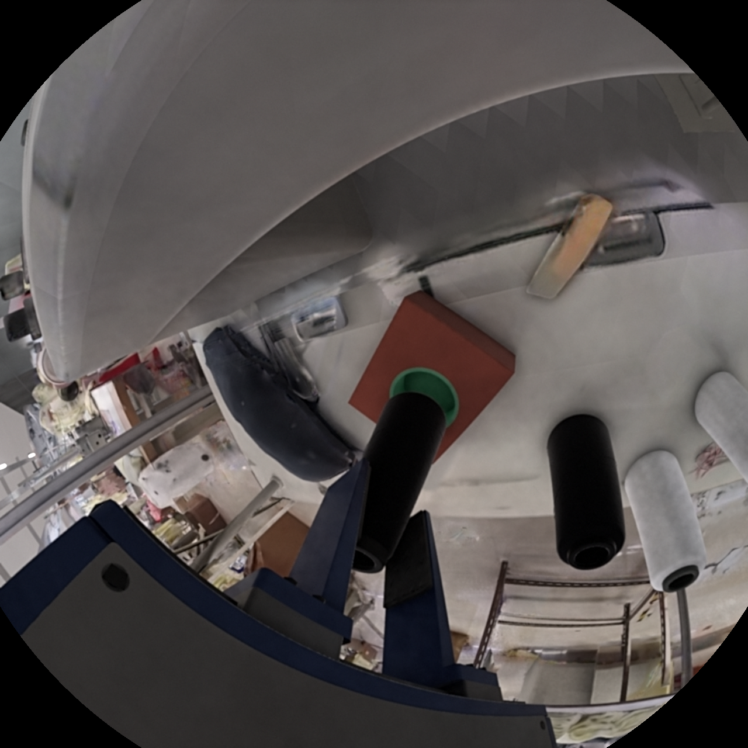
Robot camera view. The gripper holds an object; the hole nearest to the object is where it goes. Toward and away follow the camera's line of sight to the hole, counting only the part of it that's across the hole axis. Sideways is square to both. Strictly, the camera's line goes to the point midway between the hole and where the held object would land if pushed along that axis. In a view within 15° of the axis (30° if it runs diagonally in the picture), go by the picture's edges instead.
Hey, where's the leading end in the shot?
[415, 417]

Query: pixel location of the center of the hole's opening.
[423, 401]

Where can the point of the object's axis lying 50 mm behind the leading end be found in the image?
[395, 465]

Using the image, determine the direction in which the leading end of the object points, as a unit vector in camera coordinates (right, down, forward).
[0.34, -0.44, 0.83]

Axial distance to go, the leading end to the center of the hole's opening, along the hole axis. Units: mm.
10.1 mm

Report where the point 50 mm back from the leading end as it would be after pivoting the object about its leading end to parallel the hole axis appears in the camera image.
[386, 459]

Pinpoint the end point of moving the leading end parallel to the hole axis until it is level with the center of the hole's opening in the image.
[419, 410]

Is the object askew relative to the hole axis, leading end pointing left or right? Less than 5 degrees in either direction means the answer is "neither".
Left

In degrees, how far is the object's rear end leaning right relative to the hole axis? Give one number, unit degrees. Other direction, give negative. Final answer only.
+6.9

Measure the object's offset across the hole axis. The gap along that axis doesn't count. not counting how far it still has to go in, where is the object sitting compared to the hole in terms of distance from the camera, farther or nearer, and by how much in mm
farther, 7.7 mm

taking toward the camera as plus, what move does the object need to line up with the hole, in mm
+7.7 mm
